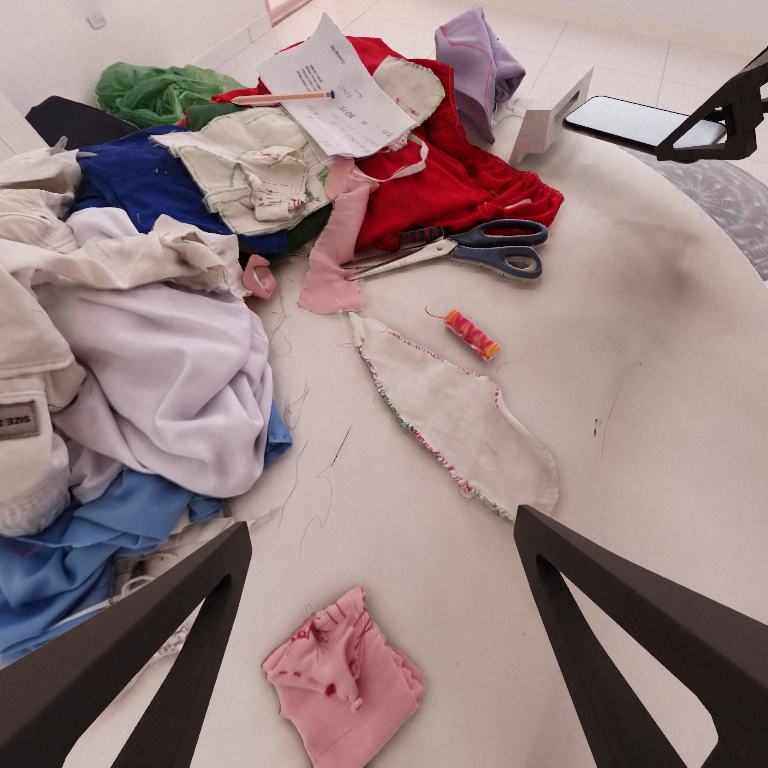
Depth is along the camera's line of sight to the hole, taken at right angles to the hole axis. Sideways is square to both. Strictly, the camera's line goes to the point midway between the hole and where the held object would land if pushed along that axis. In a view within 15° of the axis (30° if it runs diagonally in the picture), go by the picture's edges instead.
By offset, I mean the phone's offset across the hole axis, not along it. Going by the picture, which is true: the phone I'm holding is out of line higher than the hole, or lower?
lower
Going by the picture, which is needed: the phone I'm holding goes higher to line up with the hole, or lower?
higher
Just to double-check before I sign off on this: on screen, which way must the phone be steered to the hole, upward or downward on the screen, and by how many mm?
Upward, 2 mm
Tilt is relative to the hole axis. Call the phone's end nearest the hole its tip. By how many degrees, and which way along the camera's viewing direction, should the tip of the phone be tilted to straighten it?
8° toward the camera
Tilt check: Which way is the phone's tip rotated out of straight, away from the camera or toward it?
The tip is rotated 8° away from the camera.
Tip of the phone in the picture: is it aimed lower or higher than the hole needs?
higher
